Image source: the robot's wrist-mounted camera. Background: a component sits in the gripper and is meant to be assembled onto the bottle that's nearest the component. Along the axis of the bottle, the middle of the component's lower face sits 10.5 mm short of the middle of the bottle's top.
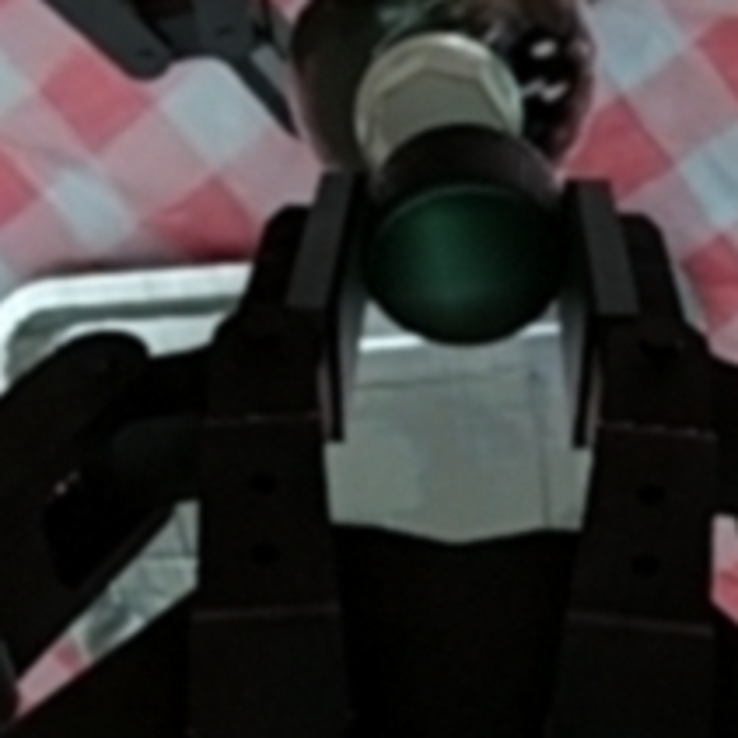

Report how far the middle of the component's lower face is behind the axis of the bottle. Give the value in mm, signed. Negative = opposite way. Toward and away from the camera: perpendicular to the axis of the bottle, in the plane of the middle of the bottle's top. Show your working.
Leading end at (465,208), bottle at (436,141)
Gap along the axis ≈ 10.5 mm
Pushed straight on, it lands at (464,186)
Its miss has a component of 44.2 px away from the viewer
Scale that way ≈ 5.93 px/mm
Offset = 44.2 / 5.93 = 7.5 mm
Final answer: 7.5
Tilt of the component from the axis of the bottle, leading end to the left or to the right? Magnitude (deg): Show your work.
Leading end at (465,208)
10 mm back along its center line: (464,242)
If it were straight, that would be at (465,231)
The difference has a component of 0.4 px to the left
At about 6.87 px/mm, that's 0.4 / 6.87 = 0.1 mm
Its back end leans asin(0.1 / 10) = 1° that way, so its leading end points to the right
Final answer: 1° right
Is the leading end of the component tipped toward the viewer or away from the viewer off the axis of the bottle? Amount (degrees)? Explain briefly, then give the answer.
If it were straight, the component would be seen about 20° from end-on
It's seen about 31° from end-on
Its back end leans 31 - 20 = 11° away from the viewer, so its leading end points toward the viewer
Final answer: 11° toward
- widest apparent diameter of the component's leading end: 193 px
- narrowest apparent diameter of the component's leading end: 165 px
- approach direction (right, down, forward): [0.04, -0.28, 0.96]
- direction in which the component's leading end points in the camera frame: [0.05, -0.46, 0.89]
